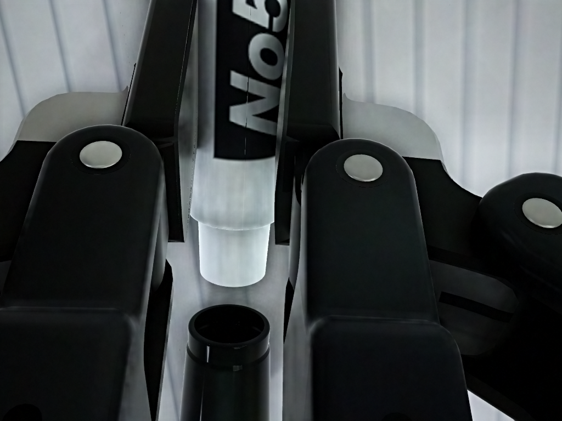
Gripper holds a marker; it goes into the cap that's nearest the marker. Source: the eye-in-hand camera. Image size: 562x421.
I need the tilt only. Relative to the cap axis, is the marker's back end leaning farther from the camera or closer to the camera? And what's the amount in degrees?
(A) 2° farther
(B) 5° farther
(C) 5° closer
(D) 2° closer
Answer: D
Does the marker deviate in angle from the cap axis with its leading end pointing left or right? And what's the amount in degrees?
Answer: 0°
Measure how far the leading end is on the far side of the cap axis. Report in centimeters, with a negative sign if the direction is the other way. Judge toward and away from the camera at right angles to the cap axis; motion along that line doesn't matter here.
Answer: 0.17
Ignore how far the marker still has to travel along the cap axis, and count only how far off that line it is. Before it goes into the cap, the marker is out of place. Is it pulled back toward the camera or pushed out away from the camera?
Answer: Pushed out
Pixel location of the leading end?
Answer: (232, 270)
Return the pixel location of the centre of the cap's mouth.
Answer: (229, 324)
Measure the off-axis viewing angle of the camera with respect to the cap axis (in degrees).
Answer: 58
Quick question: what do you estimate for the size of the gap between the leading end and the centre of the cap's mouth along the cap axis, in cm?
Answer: 1.05
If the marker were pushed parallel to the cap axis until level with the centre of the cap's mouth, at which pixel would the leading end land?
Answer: (230, 319)
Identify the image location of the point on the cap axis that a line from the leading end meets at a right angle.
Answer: (231, 274)
